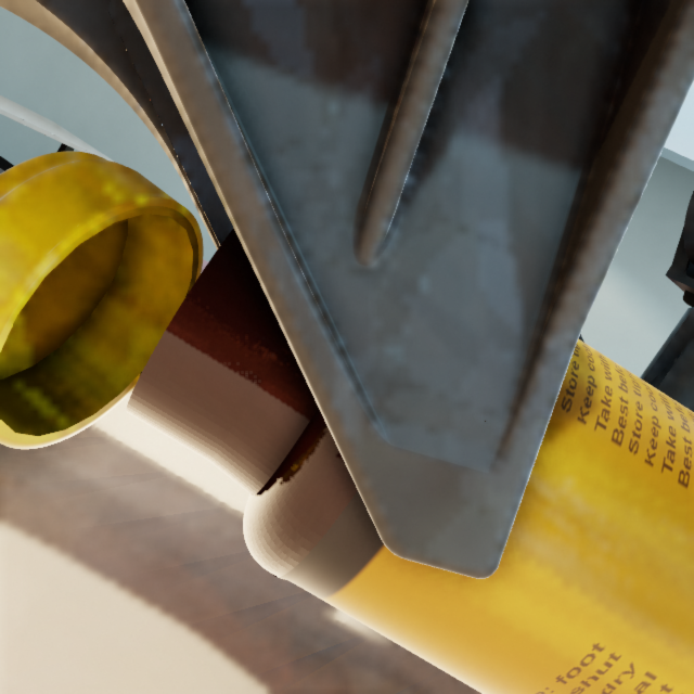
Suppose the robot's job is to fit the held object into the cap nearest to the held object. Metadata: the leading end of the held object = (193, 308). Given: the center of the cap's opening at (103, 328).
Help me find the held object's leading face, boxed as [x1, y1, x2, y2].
[126, 205, 256, 412]

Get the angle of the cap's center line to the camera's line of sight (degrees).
60.6 degrees

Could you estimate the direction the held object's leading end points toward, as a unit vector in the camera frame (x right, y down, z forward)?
[-0.85, -0.53, -0.09]

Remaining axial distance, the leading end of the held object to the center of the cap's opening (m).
0.0087 m

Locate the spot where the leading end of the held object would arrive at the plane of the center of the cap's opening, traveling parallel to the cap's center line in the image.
(146, 275)

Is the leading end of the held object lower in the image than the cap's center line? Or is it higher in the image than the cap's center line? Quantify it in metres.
higher, 0.0094 m

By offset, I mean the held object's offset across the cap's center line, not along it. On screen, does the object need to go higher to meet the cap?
No

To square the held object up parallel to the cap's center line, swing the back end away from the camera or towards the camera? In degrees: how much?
towards, 20.2 degrees

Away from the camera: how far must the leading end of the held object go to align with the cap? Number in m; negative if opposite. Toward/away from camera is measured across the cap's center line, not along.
-0.0005
